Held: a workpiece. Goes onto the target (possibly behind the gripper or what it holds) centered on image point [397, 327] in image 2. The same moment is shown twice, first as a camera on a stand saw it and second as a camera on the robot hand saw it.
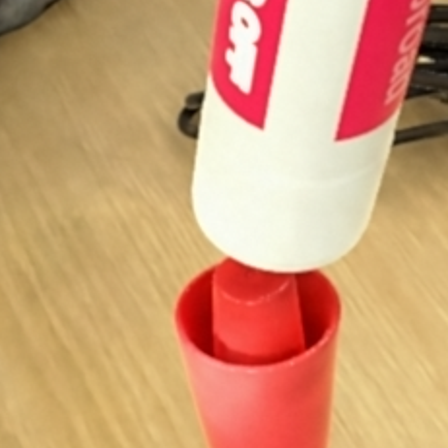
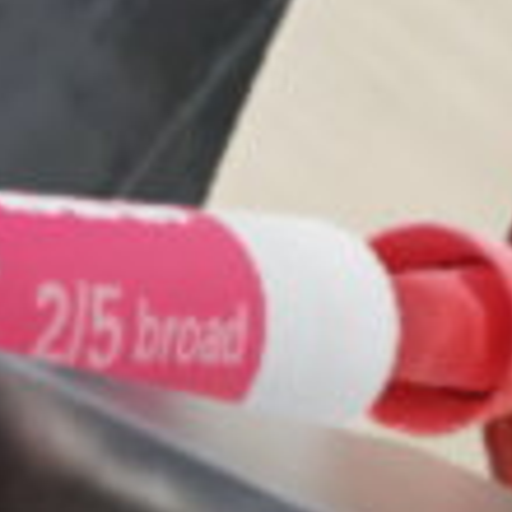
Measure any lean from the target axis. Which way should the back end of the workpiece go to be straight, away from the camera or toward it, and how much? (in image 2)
Toward the camera, 12.1 degrees.
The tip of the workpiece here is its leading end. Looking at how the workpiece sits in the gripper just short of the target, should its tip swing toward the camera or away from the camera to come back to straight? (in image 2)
Its tip should swing 12.1° away from the camera.
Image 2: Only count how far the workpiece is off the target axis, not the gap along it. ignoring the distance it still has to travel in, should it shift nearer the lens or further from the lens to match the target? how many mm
nearer the lens, 3.4 mm
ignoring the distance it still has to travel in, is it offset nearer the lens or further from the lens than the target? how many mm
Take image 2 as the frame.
further from the lens, 3.4 mm
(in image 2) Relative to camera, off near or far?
Far
